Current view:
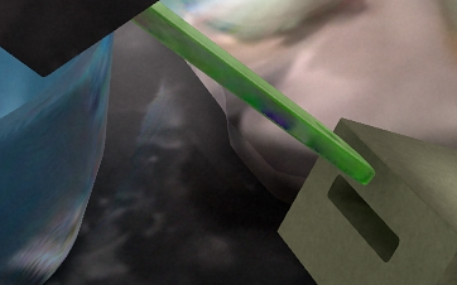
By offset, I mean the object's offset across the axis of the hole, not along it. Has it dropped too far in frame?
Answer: No

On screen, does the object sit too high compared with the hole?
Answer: Yes

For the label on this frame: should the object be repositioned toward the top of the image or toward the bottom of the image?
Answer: Bottom

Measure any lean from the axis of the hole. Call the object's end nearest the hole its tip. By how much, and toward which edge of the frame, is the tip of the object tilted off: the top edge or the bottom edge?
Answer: 17° toward the bottom edge

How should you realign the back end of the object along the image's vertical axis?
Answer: Tilt it down

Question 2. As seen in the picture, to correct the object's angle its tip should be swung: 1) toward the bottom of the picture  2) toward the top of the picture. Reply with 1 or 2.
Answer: 2

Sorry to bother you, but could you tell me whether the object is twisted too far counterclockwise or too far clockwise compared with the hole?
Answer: Counterclockwise

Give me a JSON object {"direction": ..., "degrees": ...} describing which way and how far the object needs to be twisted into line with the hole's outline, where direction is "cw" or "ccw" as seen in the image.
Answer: {"direction": "cw", "degrees": 3}
